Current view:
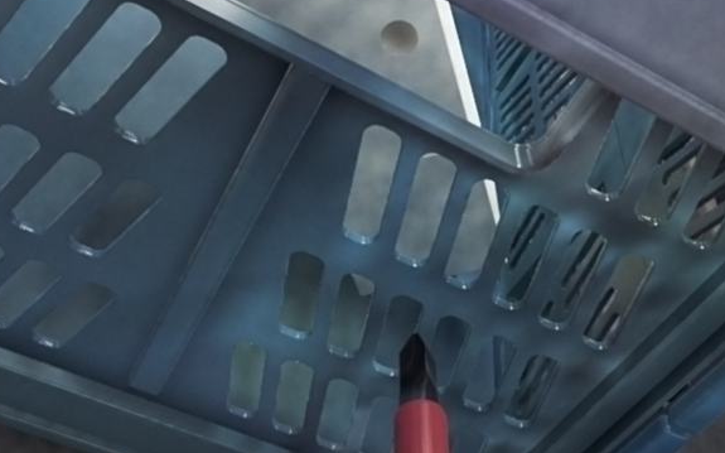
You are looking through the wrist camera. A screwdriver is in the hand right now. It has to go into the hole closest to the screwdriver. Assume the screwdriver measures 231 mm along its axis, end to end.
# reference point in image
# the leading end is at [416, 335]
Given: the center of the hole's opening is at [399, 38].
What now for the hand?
Shift the screwdriver 2.2 mm toward the camera. Then guide it straight in.
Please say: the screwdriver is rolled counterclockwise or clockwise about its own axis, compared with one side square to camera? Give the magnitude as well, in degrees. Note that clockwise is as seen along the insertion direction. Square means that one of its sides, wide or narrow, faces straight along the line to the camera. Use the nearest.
counterclockwise, 21 degrees
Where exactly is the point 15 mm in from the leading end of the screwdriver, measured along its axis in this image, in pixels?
[419, 413]
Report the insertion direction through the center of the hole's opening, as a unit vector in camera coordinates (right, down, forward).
[-0.07, -0.72, 0.69]
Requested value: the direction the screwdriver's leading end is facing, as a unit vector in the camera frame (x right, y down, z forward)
[-0.06, -0.72, 0.69]
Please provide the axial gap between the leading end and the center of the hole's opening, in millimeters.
84.4 mm
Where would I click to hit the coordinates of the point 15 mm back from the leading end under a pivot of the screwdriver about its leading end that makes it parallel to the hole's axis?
[421, 413]
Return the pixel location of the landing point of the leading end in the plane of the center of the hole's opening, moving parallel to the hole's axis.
[399, 48]
